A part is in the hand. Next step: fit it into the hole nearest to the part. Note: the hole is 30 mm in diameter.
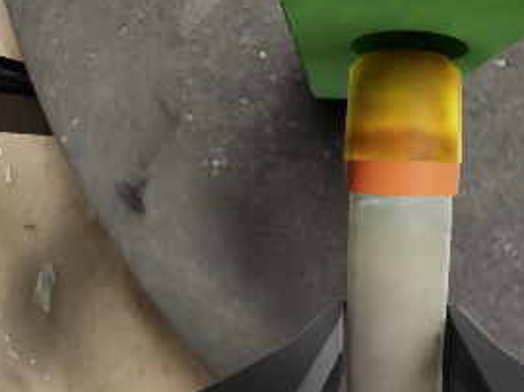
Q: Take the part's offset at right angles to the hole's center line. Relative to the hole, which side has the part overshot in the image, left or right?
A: Left
